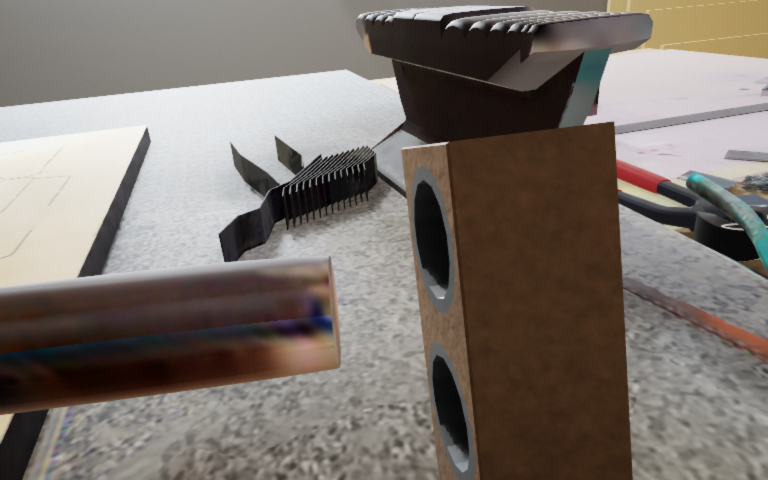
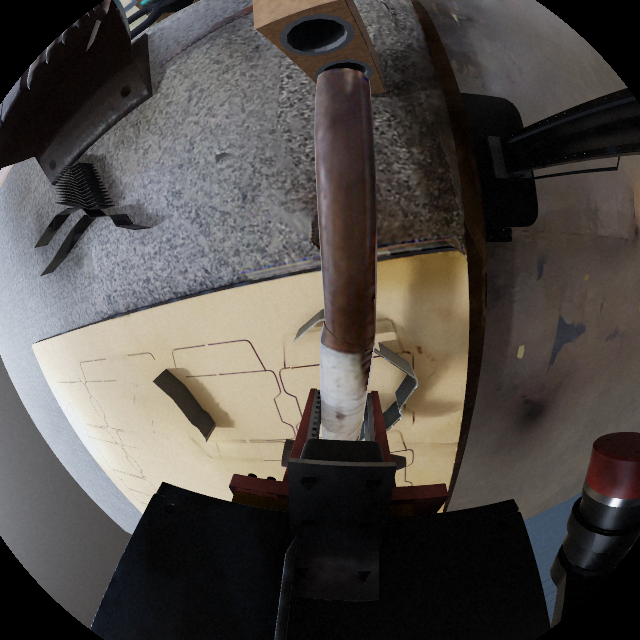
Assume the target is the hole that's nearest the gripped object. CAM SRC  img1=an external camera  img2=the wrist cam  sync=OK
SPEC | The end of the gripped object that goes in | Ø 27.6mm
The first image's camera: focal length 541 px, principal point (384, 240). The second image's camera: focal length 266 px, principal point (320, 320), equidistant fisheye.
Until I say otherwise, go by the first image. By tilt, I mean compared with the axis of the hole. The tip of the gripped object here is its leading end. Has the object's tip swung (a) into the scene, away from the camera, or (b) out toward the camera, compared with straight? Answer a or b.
b
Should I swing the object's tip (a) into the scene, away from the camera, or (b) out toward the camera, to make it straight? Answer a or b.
a
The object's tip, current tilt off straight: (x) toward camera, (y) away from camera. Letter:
x
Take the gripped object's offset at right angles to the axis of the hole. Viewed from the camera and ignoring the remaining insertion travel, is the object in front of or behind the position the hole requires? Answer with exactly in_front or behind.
in_front
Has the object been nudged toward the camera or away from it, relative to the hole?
Toward it
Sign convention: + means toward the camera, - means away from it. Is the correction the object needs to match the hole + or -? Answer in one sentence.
The correction is -.
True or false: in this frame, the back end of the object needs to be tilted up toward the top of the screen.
False
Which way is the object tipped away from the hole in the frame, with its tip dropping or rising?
dropping
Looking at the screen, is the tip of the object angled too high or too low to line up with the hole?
Too low
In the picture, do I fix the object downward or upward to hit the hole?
Fix it upward in the picture.
